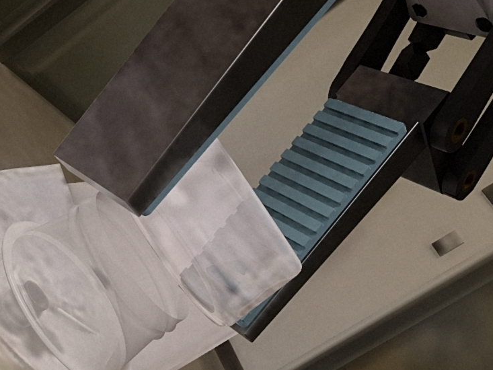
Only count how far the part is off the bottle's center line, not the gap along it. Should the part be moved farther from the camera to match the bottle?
Yes

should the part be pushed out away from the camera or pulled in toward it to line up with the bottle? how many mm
pushed out away from the camera, 1.5 mm

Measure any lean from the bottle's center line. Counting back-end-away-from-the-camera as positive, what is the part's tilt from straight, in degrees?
5.8 degrees

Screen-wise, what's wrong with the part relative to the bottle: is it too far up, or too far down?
It's too far down on the screen.

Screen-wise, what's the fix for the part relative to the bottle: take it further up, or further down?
Take it further up on the screen.

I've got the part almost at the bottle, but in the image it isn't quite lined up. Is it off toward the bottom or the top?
bottom
